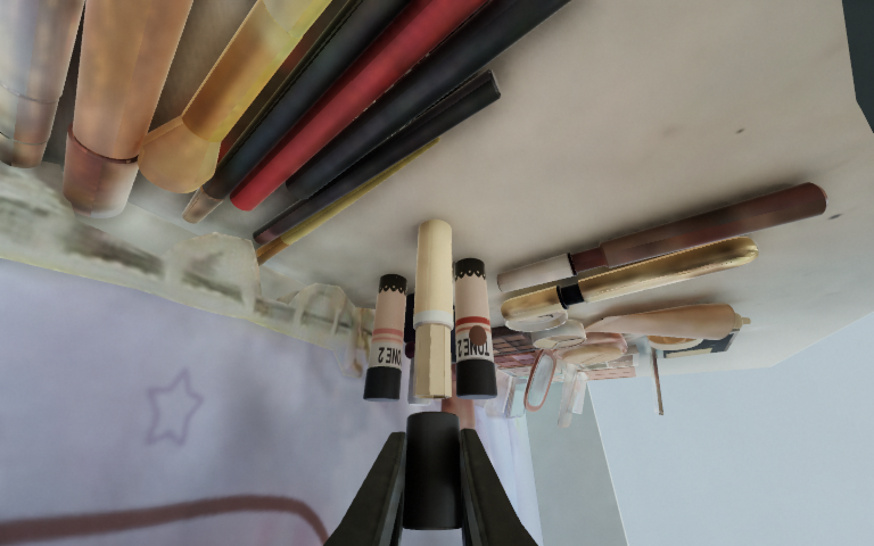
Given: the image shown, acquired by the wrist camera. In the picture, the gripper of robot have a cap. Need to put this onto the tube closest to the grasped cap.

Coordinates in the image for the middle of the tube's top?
(432, 397)
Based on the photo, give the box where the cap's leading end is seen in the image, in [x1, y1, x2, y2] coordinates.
[407, 410, 459, 421]
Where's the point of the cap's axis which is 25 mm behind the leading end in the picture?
(432, 509)
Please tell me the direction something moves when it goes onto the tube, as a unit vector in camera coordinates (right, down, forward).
[0.01, -0.86, 0.51]
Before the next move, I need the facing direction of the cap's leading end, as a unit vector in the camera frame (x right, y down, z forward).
[0.00, -0.78, 0.62]
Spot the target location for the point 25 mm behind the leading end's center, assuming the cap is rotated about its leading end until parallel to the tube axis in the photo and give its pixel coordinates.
(431, 507)
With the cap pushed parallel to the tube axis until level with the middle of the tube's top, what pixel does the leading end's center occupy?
(433, 397)
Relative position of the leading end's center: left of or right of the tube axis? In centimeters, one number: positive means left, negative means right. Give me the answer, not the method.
-0.05
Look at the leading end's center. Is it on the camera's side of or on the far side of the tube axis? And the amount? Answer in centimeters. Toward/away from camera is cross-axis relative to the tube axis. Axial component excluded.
Can't tell exactly from this view: somewhere between 0.50 cm to the camera's side and 0.90 cm to the far side. A closer look or another angle would help.
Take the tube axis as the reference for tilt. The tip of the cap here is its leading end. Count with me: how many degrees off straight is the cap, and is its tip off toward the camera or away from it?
7.9 degrees, away from the camera.
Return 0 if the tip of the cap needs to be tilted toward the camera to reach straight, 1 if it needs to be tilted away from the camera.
0
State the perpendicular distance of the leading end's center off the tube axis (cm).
0.05 cm
